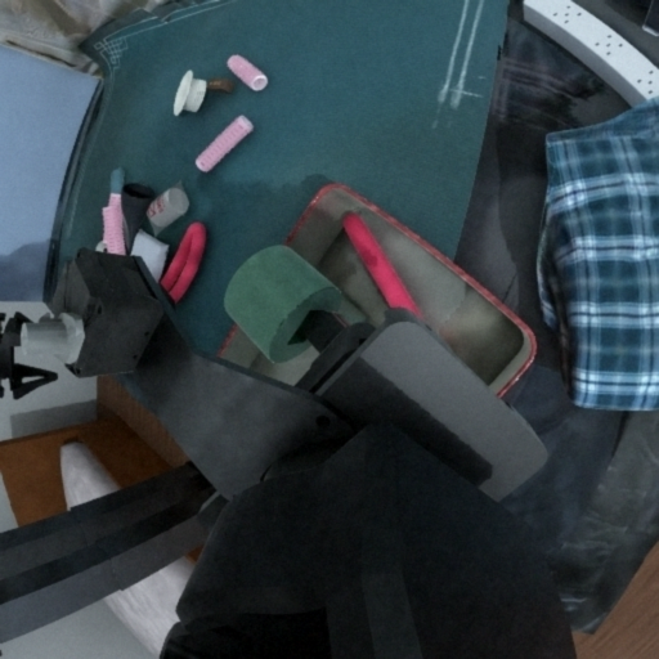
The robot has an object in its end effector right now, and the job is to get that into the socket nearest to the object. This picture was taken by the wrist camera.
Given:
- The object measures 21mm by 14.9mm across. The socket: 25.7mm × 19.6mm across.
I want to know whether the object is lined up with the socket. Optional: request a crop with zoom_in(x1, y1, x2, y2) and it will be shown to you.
zoom_in(240, 260, 370, 390)
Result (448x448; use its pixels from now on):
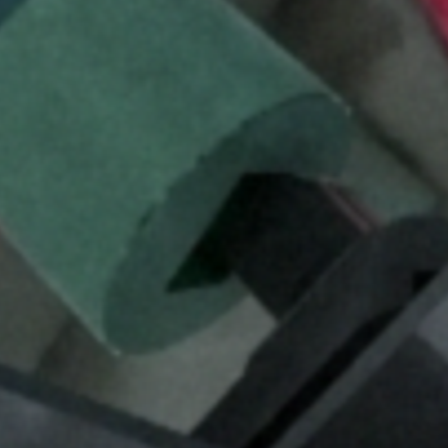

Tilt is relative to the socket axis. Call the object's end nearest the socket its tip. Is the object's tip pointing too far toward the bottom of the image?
No

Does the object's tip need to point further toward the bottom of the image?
Yes
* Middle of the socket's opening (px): (233, 231)
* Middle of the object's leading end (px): (268, 202)
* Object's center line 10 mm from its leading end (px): (306, 244)
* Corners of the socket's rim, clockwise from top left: (243, 172), (302, 172), (224, 283), (162, 293)
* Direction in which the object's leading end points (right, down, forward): [-0.64, -0.70, 0.31]
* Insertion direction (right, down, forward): [-0.69, -0.64, 0.33]
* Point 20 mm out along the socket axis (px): (314, 310)
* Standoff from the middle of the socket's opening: 1.0 mm
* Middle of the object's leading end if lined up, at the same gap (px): (237, 235)
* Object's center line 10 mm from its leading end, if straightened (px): (309, 240)
